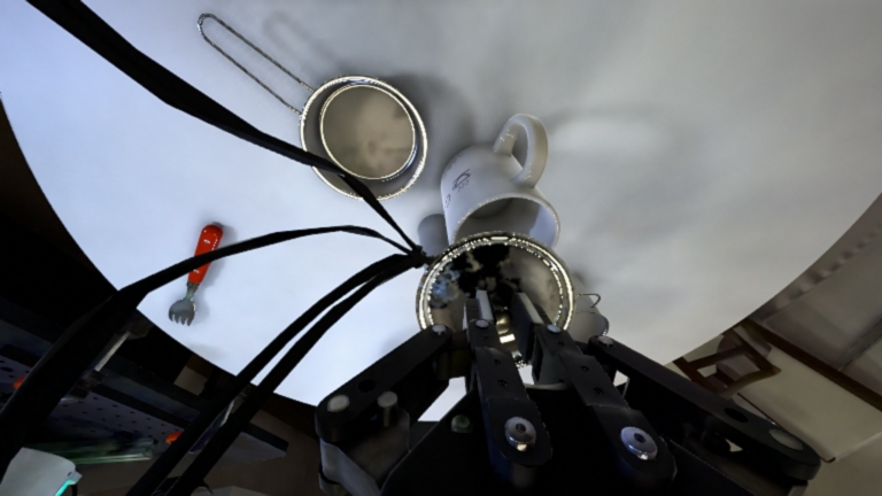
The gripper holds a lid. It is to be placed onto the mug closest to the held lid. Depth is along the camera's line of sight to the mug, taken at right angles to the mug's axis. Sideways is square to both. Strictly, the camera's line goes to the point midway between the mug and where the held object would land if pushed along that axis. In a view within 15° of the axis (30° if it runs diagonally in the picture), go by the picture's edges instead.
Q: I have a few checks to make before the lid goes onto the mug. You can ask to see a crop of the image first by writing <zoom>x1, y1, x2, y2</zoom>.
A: <zoom>320, 110, 580, 370</zoom>
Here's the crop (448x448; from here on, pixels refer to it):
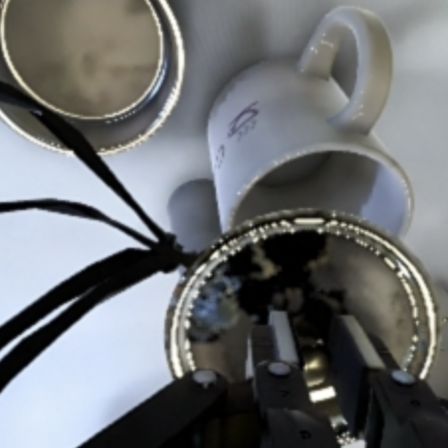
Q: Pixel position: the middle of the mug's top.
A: (318,229)
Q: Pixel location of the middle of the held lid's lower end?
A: (299,337)
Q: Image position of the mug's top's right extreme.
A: (414,197)
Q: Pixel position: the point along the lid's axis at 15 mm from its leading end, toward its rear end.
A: (306,360)
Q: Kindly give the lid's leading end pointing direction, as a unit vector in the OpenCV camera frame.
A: [0.03, -0.32, 0.95]
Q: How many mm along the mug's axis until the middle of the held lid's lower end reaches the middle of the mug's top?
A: 49.0 mm
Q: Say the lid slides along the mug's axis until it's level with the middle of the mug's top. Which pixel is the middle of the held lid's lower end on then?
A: (274,250)
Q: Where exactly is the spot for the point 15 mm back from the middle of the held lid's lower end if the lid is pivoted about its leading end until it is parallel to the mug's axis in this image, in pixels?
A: (309,372)
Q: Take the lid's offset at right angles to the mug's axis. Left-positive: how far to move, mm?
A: -20.7 mm
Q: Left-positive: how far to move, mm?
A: -20.7 mm
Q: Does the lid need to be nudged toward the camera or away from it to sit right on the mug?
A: Toward it
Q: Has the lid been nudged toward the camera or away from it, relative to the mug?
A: Away from it
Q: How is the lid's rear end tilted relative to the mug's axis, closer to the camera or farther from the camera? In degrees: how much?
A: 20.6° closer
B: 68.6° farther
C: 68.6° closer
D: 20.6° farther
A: A
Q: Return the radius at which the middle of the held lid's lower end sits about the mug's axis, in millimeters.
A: 21.0 mm
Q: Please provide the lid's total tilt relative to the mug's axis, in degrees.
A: 20.7°
